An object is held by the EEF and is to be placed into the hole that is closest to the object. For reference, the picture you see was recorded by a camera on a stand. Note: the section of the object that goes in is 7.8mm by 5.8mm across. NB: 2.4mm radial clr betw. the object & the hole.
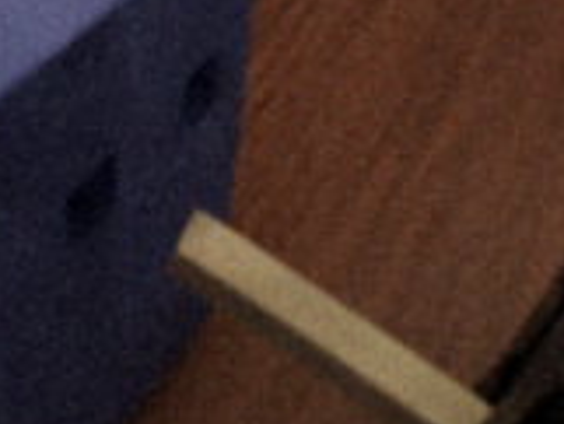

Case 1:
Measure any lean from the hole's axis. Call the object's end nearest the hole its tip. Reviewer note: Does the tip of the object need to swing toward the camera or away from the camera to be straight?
The tip needs to swing 9° away from the camera.
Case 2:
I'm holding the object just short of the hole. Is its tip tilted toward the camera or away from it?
Toward the camera.
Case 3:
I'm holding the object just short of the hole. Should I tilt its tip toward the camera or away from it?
Away from the camera.
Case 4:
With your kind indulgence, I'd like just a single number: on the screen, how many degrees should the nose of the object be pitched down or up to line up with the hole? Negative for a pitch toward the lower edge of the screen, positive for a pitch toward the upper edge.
-10°
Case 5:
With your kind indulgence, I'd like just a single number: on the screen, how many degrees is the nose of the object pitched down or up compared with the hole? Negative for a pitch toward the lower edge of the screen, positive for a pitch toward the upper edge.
+10°
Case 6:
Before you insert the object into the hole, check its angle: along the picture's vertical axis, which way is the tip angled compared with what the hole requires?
Up
